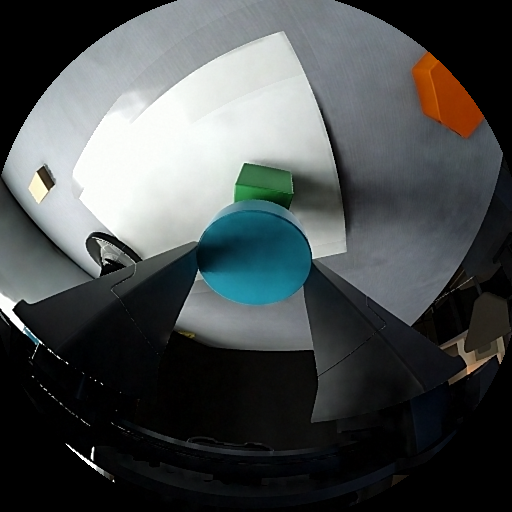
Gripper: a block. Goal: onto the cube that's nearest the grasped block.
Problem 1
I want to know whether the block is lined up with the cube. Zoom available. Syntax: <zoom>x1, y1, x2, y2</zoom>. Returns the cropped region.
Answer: <zoom>160, 140, 320, 300</zoom>
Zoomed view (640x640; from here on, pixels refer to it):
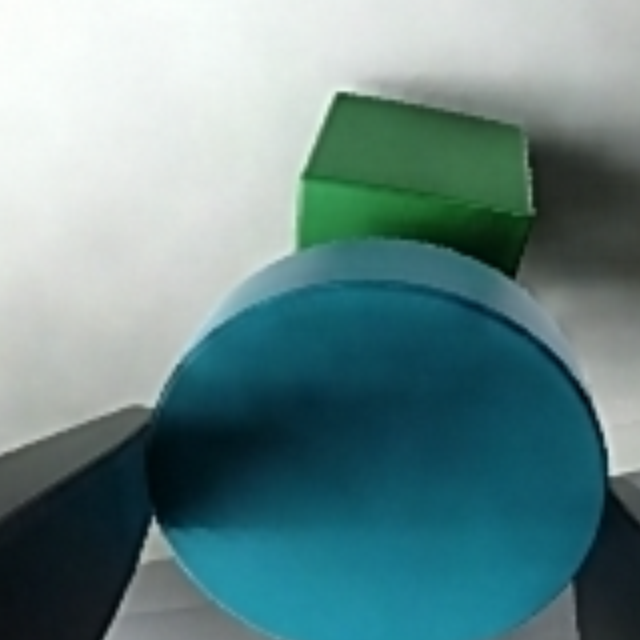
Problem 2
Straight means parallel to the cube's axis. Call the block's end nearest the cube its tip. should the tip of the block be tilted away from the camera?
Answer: no
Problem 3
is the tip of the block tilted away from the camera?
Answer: yes
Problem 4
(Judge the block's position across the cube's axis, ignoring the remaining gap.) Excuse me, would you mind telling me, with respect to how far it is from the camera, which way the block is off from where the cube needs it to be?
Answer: Too far from the camera
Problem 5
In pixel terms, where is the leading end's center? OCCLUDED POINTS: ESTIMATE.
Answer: (380, 437)
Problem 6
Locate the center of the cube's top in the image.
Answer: (400, 288)
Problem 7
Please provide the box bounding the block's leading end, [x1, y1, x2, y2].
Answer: [179, 236, 586, 587]
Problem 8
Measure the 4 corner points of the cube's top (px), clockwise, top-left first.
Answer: (296, 174), (538, 216), (484, 384), (286, 350)
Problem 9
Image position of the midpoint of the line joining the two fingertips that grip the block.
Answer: (386, 465)
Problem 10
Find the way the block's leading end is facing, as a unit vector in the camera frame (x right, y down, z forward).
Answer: [0.05, -0.57, 0.82]
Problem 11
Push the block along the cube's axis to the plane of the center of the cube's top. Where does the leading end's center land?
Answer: (390, 369)
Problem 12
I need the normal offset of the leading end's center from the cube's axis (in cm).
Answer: 1.4 cm
